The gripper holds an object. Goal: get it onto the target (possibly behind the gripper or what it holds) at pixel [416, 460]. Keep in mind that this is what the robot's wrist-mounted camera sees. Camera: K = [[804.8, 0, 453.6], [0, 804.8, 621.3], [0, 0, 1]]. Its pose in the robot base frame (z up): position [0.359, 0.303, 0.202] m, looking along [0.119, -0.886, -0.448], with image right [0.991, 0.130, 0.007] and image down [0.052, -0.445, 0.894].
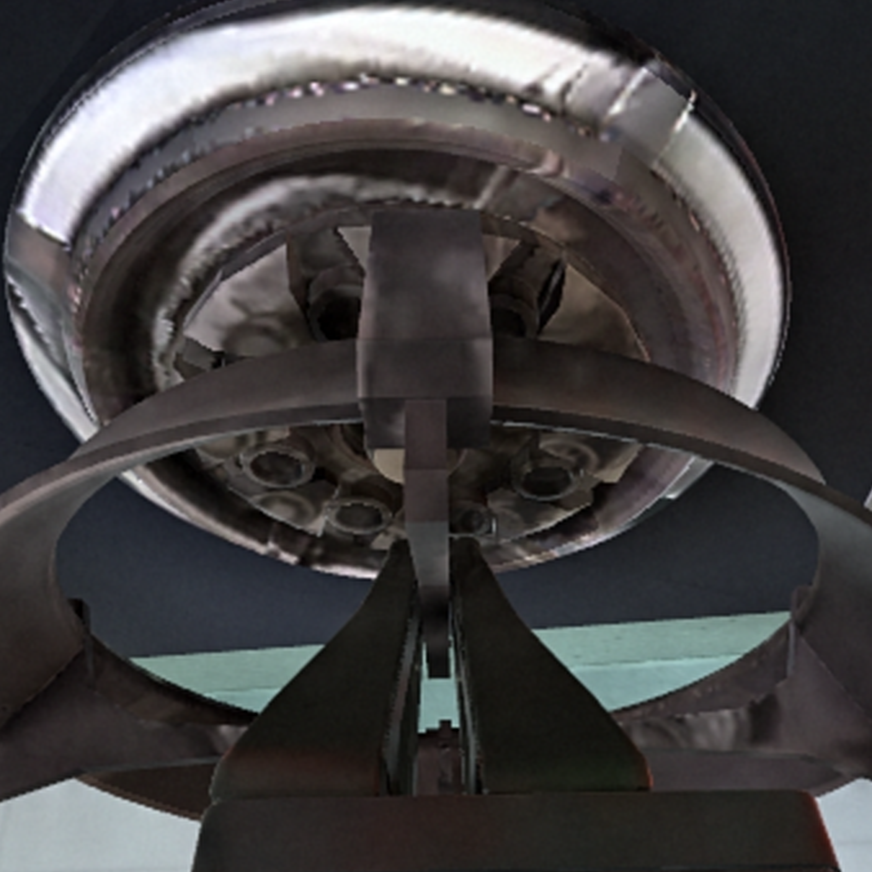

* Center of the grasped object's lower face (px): (440, 590)
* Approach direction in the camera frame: [-0.01, -0.89, 0.45]
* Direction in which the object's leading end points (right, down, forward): [-0.02, -0.89, 0.46]
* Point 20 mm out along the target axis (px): (415, 514)
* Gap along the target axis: 44.6 mm
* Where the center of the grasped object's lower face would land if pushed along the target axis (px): (440, 465)

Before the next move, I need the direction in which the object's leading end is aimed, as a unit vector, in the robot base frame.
[-0.01, -0.01, -1.00]

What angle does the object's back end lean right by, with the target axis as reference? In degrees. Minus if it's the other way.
+1

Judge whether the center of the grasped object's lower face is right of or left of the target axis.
Right

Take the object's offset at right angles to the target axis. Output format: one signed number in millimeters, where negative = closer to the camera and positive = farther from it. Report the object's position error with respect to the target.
2.5

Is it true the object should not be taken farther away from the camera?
Yes

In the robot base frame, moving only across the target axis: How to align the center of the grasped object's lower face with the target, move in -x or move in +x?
-x
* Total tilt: 1°
